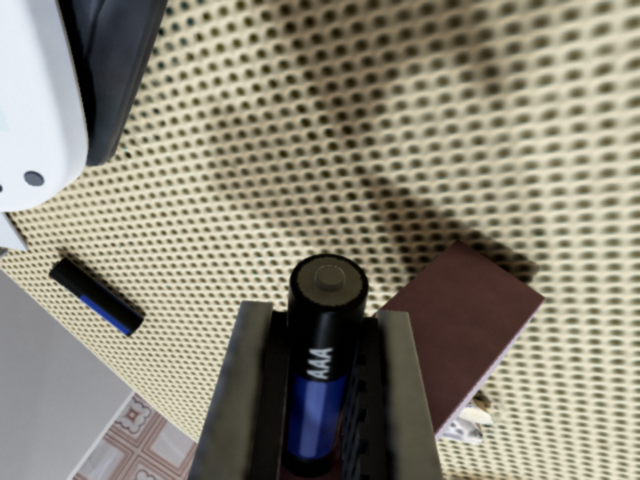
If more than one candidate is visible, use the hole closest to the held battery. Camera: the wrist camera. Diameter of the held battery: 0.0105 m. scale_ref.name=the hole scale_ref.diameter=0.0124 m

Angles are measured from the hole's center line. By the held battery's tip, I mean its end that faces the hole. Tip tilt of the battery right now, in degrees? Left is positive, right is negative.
-4°
